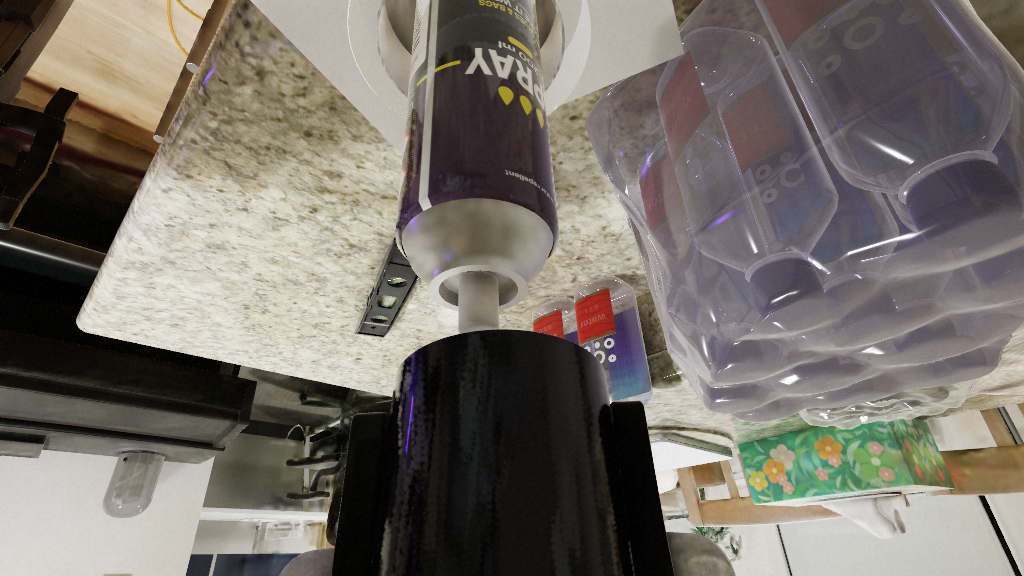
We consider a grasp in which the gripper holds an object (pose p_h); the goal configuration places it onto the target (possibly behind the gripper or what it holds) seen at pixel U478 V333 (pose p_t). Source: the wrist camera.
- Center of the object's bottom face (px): [500, 387]
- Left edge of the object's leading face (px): [395, 388]
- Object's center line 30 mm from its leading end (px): [502, 516]
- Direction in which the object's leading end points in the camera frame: [-0.02, -0.78, 0.63]
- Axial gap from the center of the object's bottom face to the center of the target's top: 20.2 mm
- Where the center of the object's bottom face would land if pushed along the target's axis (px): [498, 315]
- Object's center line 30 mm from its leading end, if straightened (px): [504, 520]

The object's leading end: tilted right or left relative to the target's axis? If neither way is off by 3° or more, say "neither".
neither

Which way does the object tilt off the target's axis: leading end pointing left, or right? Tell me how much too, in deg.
Right, 1°

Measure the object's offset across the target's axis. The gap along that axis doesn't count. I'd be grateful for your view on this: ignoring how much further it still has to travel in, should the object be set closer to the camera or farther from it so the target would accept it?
farther

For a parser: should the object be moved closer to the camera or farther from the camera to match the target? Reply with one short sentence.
It should be moved farther from the camera.

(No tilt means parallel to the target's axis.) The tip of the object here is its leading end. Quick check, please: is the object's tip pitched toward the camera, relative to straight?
No

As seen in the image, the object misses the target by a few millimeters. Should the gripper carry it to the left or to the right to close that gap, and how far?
To the left, 5.7 mm

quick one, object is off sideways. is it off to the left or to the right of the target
to the right
